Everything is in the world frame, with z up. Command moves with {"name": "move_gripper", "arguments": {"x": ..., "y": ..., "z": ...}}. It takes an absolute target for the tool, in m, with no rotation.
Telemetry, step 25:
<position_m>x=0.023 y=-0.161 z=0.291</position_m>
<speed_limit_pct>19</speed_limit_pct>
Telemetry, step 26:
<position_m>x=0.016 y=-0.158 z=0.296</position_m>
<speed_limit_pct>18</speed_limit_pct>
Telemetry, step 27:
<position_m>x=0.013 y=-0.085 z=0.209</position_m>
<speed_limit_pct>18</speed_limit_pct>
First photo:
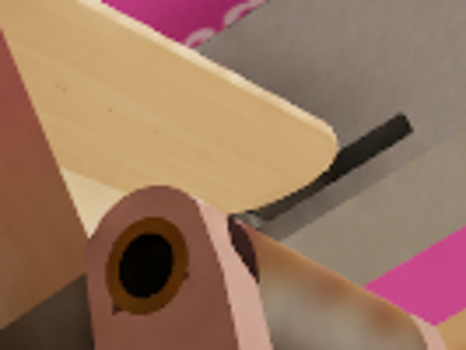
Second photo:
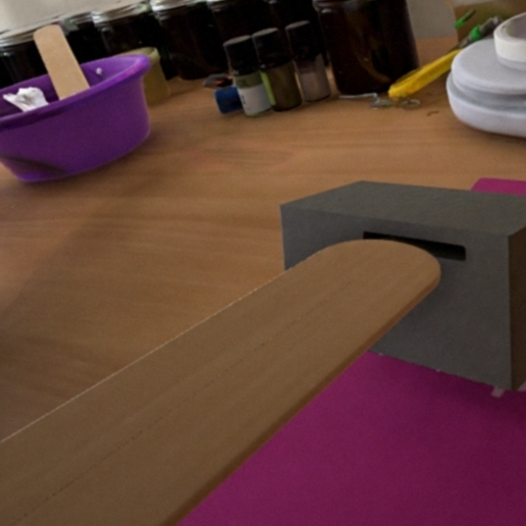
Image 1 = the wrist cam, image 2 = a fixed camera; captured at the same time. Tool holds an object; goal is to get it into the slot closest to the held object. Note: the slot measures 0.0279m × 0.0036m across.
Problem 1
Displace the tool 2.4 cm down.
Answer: {"name": "move_gripper", "arguments": {"x": 0.013, "y": -0.085, "z": 0.185}}

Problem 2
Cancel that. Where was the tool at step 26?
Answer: x=0.016 y=-0.158 z=0.296
